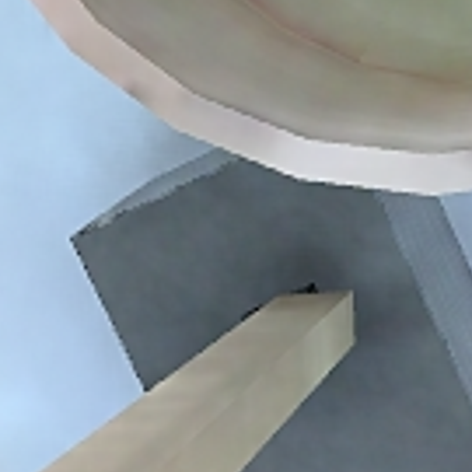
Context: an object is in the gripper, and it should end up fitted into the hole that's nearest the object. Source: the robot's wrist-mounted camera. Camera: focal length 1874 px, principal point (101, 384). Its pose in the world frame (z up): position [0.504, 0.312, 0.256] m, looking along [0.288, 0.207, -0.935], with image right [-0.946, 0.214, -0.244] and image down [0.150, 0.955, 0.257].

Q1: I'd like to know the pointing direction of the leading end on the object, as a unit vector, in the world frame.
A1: [-0.01, 0.09, -1.00]
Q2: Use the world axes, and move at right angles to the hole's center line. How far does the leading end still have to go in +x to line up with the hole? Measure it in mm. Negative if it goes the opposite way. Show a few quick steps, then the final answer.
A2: Move right ≈ -3.6 mm, along [-0.98, 0.22, 0.00]
Move down in the image ≈ 1.6 mm, along [0.22, 0.98, 0.00]
x: -3.6 × -0.98 + 1.6 × 0.22 = 3.9 mm
So: 3.9
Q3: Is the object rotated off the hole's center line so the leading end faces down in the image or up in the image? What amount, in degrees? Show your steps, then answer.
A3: Leading end at (317, 318)
50 mm back along its center line: (228, 397)
If it were straight, that would be at (241, 443)
The difference has a component of 44.3 px up in the image
At about 10.7 px/mm, that's 44.3 / 10.7 = 4.1 mm
Its back end leans asin(4.1 / 50) = 5° that way, so its leading end points down in the image
So: Down, 5 deg
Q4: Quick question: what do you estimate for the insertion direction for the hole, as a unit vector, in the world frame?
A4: [0.00, 0.00, -1.00]
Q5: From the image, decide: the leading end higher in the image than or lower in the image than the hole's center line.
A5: Higher
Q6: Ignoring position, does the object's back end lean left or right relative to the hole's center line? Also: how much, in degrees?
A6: Left, 1 deg
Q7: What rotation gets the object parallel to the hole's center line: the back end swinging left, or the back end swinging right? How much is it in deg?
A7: Right, 1 deg
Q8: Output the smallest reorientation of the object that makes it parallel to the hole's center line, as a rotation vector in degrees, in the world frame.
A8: [-5, 0, 0]
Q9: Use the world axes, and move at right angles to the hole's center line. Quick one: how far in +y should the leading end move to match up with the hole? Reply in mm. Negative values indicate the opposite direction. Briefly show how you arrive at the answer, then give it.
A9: Move right ≈ -3.6 mm, along [-0.98, 0.22, 0.00]
Move down in the image ≈ 1.6 mm, along [0.22, 0.98, 0.00]
y: -3.6 × 0.22 + 1.6 × 0.98 = 0.8 mm
So: 0.8
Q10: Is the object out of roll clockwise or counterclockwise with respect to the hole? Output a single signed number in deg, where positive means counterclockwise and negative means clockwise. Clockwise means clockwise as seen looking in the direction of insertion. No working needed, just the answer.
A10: -20
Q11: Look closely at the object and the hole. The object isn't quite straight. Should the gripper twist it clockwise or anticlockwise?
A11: anticlockwise
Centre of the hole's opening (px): (288, 326)
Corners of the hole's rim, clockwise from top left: (237, 316), (313, 282), (339, 337), (263, 369)
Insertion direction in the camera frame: [0.24, -0.26, 0.94]
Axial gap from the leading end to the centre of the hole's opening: 2.1 mm
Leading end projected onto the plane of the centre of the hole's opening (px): (319, 314)
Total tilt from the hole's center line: 5 deg
